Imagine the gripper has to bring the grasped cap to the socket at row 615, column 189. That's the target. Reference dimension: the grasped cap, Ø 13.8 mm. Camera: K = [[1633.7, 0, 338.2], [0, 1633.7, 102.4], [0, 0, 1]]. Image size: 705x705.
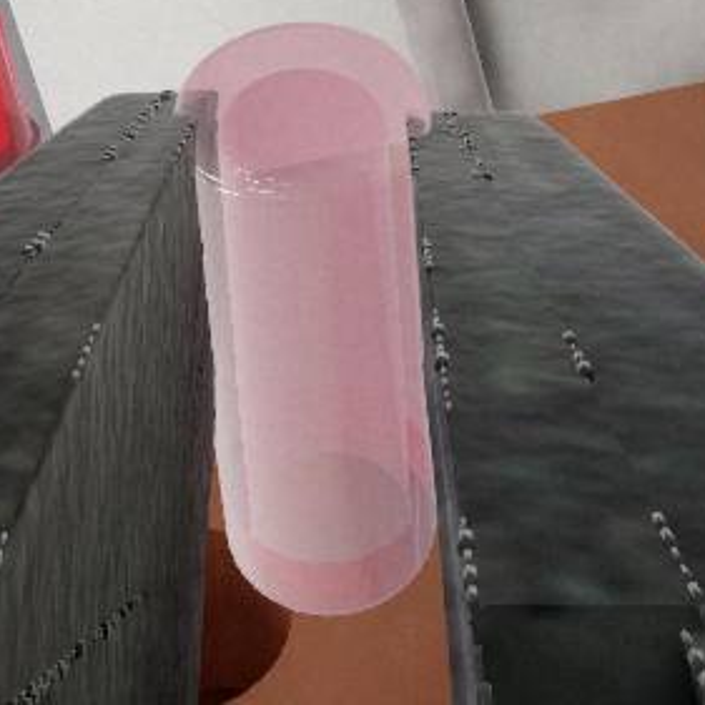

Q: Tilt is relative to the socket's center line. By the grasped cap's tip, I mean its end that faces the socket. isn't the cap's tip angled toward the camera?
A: no
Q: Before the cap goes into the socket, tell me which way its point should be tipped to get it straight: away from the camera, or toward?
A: Toward
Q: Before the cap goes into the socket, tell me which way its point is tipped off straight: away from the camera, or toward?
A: Away
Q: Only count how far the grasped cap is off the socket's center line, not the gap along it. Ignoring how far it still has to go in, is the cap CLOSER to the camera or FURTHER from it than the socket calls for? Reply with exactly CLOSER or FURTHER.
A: CLOSER
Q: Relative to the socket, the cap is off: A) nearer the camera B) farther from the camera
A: A
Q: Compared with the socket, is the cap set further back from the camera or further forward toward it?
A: Further forward
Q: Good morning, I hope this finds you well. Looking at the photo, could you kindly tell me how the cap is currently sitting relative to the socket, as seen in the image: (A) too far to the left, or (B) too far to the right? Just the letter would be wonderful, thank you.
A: B
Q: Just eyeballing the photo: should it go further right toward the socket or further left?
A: It should go further left.
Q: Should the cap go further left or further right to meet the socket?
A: left
